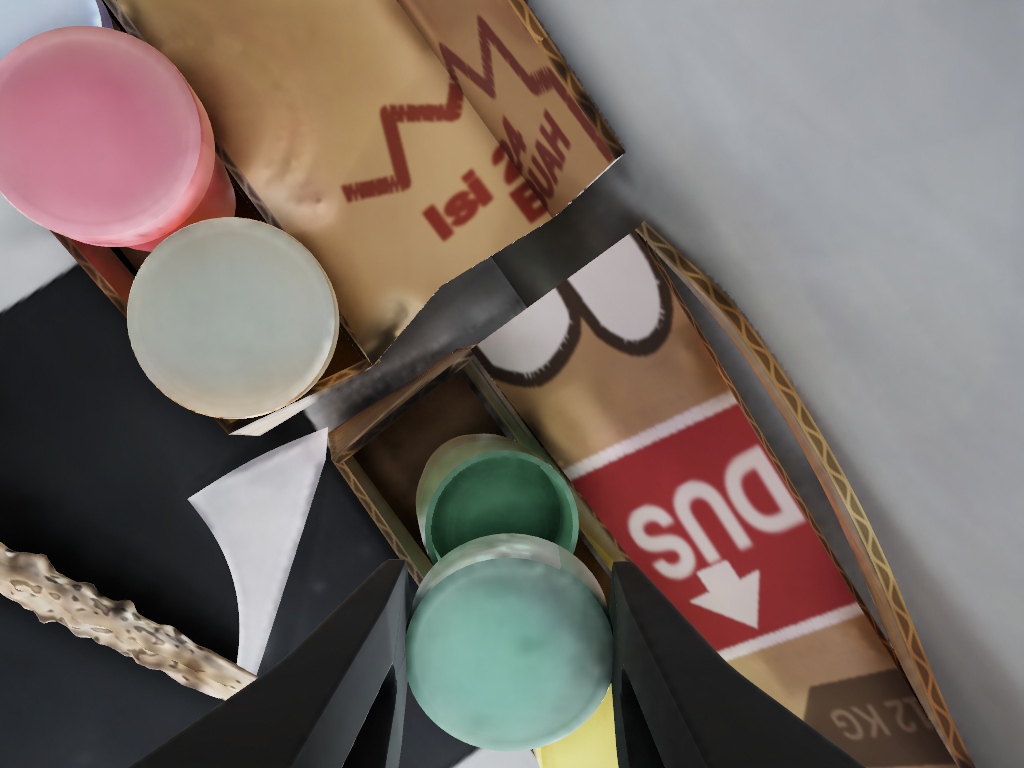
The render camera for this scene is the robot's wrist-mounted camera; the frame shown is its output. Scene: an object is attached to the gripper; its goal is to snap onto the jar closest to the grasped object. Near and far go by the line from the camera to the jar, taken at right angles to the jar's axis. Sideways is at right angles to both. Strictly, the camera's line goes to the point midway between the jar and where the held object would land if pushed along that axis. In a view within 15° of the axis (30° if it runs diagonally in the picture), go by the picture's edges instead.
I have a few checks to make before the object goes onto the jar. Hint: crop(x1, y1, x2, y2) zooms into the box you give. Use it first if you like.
crop(200, 218, 750, 768)
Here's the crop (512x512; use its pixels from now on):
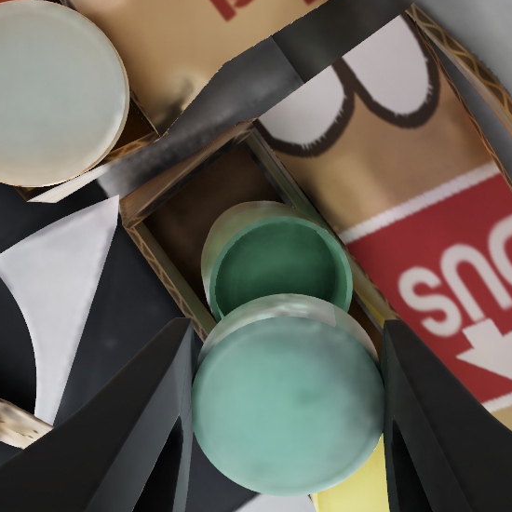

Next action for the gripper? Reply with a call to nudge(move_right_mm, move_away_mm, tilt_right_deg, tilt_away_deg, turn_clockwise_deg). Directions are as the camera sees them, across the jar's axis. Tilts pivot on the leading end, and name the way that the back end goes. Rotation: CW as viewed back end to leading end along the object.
nudge(6.9, -11.9, 13, -4, 0)

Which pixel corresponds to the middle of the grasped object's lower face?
(288, 380)

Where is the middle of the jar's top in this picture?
(282, 288)

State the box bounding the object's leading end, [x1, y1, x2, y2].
[196, 293, 381, 464]

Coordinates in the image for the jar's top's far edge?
(317, 349)

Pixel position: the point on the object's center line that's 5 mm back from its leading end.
(288, 396)

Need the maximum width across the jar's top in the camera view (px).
147

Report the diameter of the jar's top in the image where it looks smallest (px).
140

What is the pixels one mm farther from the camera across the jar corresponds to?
5.6

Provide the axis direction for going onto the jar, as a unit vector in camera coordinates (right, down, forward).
[-0.16, -0.02, 0.99]

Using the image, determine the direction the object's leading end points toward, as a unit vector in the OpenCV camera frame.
[0.00, -0.19, 0.98]

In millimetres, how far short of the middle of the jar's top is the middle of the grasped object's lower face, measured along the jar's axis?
Unclear when looking along the axis: about 1 to 15 mm. A look from the side would help.

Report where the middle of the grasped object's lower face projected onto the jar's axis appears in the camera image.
(288, 297)

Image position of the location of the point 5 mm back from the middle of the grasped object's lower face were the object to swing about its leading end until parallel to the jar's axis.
(293, 391)

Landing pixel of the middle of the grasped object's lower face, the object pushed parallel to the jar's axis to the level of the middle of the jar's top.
(281, 367)

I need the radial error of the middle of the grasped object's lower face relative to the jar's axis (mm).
13.8
